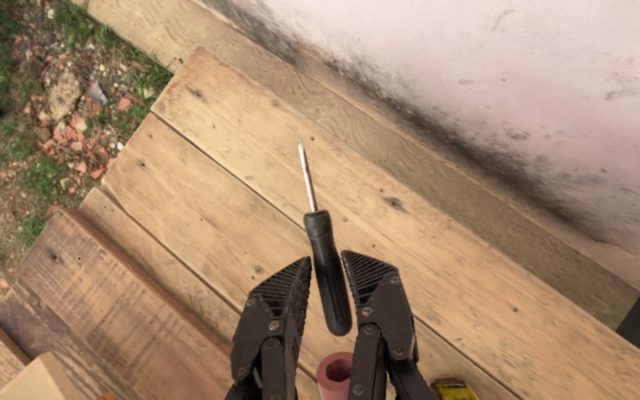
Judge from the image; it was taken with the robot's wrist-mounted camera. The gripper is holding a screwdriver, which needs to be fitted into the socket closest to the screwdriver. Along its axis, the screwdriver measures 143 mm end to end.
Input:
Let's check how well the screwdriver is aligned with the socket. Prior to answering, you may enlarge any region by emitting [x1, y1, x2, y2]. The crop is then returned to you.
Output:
[250, 210, 440, 400]
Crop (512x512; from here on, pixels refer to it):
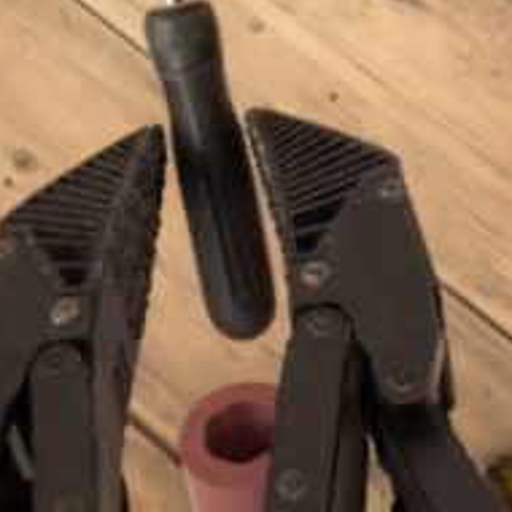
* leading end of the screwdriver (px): (247, 335)
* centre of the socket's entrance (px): (242, 430)
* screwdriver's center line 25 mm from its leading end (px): (228, 245)
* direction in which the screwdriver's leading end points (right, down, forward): [0.20, 0.98, 0.07]
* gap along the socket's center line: 30 mm
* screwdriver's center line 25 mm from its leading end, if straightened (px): (229, 253)
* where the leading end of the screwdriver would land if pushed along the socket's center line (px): (268, 428)
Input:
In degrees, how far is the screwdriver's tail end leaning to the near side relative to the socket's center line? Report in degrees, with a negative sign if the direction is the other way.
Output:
-9
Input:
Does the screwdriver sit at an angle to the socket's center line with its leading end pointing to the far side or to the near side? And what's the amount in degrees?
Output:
near side, 9°
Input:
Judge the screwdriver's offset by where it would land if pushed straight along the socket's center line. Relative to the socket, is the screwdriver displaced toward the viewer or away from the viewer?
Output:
Toward the viewer
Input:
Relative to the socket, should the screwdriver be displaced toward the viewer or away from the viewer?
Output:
Away from the viewer
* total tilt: 9°
